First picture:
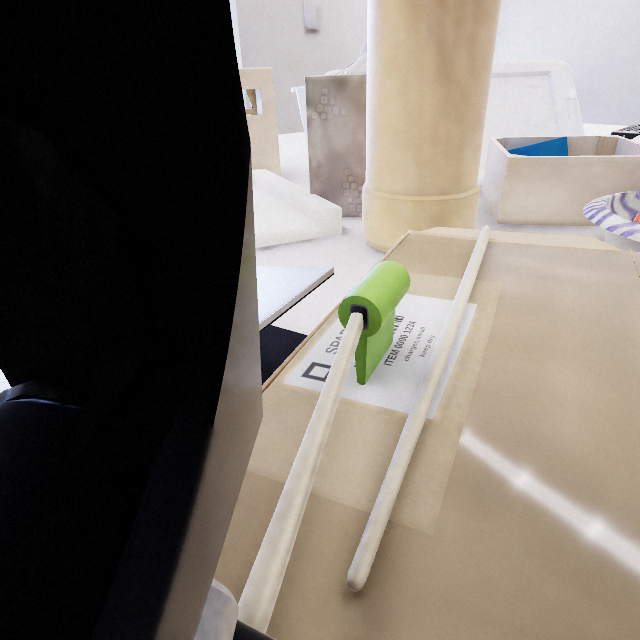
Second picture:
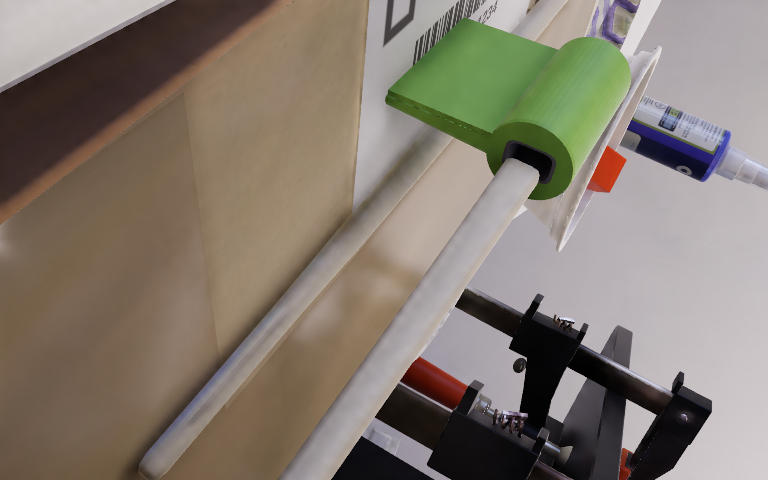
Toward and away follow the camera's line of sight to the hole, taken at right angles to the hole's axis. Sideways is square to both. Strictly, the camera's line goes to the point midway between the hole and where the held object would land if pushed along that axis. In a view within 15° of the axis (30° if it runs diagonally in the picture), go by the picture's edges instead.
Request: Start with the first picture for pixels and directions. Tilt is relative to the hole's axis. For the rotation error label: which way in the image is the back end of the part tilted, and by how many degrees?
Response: Right, 10.9°
